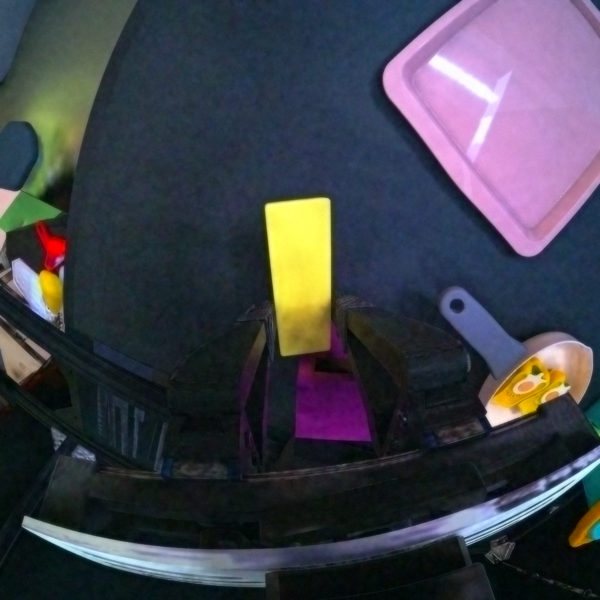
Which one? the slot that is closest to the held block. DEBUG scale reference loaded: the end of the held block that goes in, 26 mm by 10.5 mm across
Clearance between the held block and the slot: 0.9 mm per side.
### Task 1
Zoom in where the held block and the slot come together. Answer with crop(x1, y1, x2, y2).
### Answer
crop(210, 160, 450, 400)
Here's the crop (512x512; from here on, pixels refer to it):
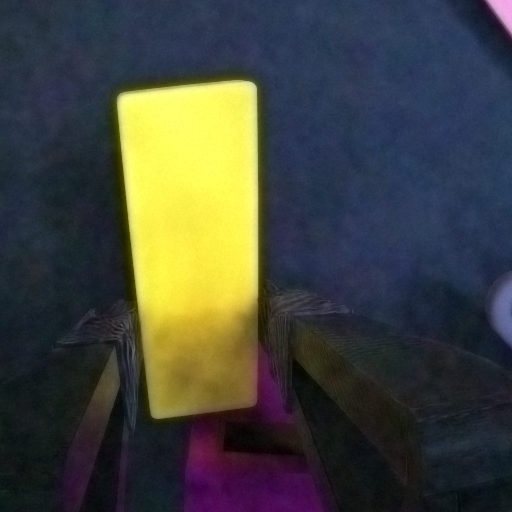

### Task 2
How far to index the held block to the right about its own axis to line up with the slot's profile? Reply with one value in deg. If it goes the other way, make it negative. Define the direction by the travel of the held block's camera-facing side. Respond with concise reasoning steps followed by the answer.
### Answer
Across its leading end, its midline runs from [149, 408] to [253, 396]
Matched to the slot, that would run from [150, 401] to [254, 402]
So it's rolled about 12° to the right
Final answer: -12

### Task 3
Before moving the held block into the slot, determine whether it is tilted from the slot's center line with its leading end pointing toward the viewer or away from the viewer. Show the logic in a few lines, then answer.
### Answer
Leading end at [201, 402]
50 mm back along its center line: [190, 210]
If it were straight, that would be at [209, 203]
The difference has a component of 6.3 px toward the viewer
At about 1.35 px/mm, that's 6.3 / 1.35 = 4.7 mm
Its tail end leans asin(4.7 / 50) = 5° that way, so its leading end points away from the viewer
Final answer: away

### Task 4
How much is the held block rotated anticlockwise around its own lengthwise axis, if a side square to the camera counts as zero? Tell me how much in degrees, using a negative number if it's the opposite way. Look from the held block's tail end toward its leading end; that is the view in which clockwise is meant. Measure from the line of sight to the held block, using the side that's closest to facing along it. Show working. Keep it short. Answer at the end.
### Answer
Across its leading end, its midline runs from [149, 408] to [253, 396]
Square to the camera, that would run from [149, 405] to [253, 399]
So it's rolled about 6° anticlockwise
Final answer: +6

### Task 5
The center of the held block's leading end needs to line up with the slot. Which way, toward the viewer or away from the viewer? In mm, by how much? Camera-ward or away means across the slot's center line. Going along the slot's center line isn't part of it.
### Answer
toward, 7.1 mm

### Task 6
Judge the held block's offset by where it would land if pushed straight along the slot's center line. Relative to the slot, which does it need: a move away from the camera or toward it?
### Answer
toward

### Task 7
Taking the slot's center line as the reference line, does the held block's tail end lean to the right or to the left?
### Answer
left

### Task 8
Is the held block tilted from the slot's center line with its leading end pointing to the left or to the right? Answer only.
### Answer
right

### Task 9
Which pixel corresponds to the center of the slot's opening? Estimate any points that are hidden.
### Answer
[282, 439]

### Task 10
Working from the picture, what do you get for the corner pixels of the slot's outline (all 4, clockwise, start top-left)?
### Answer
[225, 421], [337, 427], [342, 457], [222, 451]

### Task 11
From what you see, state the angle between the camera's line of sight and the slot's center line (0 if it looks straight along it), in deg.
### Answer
54 degrees

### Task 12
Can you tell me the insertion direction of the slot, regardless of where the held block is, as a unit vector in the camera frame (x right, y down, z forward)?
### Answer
[-0.03, 0.91, 0.40]

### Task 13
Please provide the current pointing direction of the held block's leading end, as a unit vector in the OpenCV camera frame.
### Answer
[0.06, 0.88, 0.48]

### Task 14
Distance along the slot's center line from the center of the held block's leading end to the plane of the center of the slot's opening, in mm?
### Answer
4.1 mm

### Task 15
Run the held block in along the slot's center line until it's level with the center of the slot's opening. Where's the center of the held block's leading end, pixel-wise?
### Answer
[201, 416]

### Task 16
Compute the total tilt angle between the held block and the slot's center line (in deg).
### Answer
7 degrees
